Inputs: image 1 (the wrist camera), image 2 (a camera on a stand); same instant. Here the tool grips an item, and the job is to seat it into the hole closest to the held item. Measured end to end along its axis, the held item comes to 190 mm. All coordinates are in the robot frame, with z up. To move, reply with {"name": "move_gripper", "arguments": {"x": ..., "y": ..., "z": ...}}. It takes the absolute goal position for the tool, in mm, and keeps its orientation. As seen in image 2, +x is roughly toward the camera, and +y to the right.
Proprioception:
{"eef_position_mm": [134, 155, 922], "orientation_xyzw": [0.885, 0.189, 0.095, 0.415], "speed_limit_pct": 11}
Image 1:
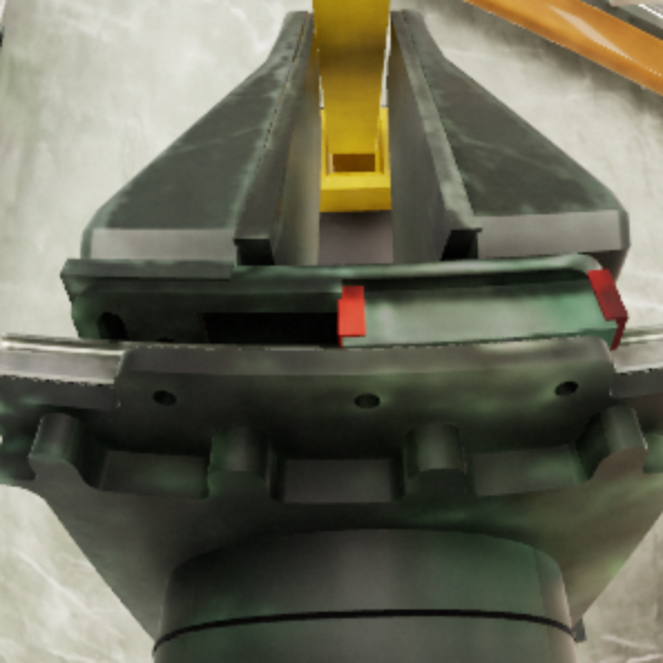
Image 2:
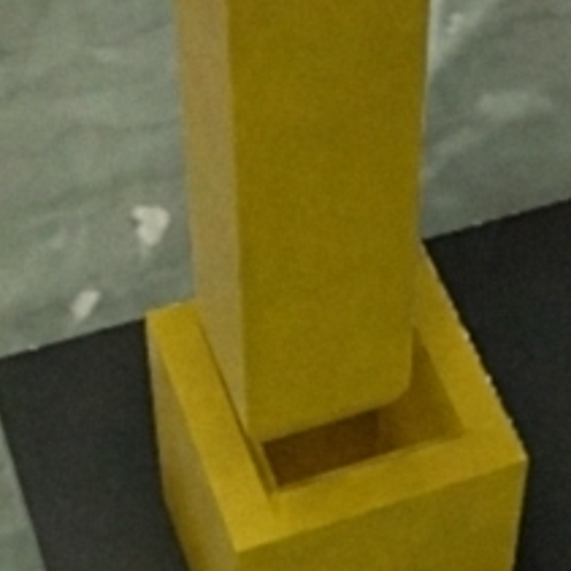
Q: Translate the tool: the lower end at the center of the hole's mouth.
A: {"name": "move_gripper", "arguments": {"x": 132, "y": 157, "z": 918}}
